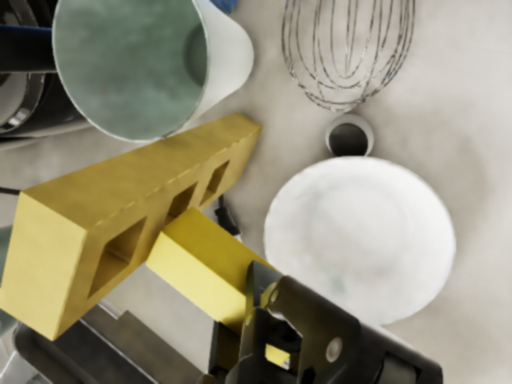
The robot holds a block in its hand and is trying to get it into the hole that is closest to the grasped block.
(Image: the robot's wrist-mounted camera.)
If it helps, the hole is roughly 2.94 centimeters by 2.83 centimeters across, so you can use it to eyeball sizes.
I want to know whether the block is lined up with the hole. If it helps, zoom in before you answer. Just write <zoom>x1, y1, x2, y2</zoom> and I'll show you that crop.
<zoom>100, 120, 300, 320</zoom>
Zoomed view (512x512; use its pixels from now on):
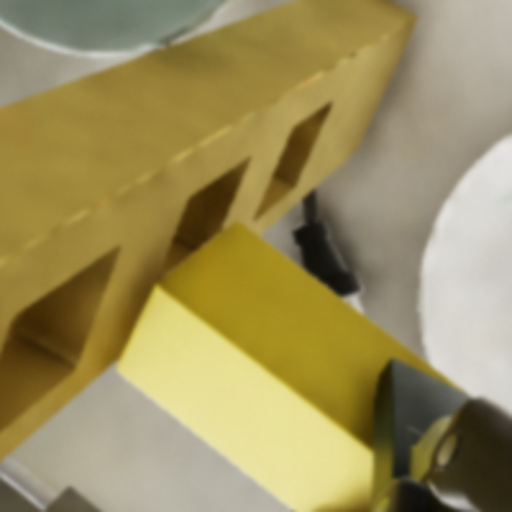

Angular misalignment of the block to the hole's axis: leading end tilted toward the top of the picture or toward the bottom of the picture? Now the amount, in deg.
7° up

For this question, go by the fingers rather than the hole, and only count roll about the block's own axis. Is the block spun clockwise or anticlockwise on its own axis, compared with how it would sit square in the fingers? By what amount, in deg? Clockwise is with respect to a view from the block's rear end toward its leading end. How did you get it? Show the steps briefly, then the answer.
Across its leading end, its midline runs from (132, 327) to (214, 260)
Square in the fingers, that would run from (139, 315) to (208, 271)
So it's rolled about 14° anticlockwise
Final answer: 14° anticlockwise

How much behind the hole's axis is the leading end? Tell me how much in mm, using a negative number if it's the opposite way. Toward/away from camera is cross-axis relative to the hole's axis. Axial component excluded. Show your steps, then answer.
Leading end at (176, 292), hole at (199, 231)
Gap along the axis ≈ 3.5 mm
Pushed straight in, it lands at (161, 283)
Its miss has a component of 5.8 px toward the viewer
Scale that way ≈ 1.25 px/mm
Offset = 5.8 / 1.25 = 4.6 mm
Final answer: -4.6

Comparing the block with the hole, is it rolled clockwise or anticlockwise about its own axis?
anticlockwise
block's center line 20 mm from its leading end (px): (255, 352)
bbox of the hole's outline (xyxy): [142, 154, 252, 314]
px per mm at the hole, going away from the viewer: 1.2
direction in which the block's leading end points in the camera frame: [-0.80, -0.59, 0.11]
